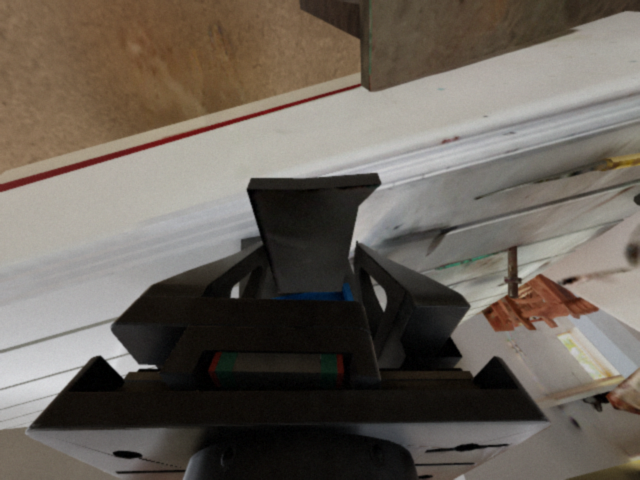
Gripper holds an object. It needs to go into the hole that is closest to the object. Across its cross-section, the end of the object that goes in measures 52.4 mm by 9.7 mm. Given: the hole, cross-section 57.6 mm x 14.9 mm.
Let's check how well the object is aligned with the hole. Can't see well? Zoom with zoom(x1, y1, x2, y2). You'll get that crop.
zoom(200, 170, 430, 400)
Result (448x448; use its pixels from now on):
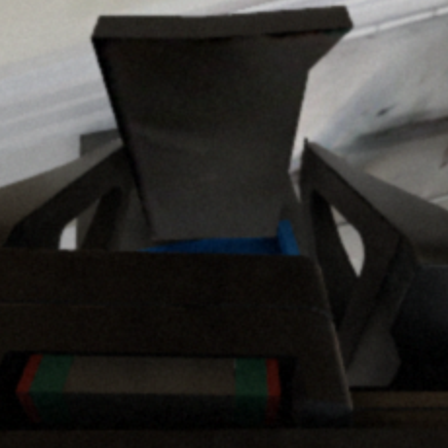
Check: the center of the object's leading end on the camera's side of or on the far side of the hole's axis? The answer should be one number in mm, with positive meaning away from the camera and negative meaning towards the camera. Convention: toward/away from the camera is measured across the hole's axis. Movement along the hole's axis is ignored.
11
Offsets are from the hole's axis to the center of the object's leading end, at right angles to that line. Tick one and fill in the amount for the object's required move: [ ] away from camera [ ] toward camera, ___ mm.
Toward camera, 11 mm
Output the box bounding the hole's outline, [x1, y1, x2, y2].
[144, 224, 288, 288]
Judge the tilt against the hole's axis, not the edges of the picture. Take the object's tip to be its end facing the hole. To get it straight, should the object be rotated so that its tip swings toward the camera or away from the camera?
Away from the camera
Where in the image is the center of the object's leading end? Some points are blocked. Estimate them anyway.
(213, 228)
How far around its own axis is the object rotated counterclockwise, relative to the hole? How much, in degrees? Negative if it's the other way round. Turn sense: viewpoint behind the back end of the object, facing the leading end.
-11
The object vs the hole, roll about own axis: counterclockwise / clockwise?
clockwise
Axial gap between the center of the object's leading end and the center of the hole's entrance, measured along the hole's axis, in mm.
1 mm
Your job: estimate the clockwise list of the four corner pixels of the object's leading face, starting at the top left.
(154, 219), (273, 216), (275, 236), (151, 240)
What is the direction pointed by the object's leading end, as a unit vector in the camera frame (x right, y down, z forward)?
[0.03, 0.67, 0.74]
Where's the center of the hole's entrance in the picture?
(215, 254)
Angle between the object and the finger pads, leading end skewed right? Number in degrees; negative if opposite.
5
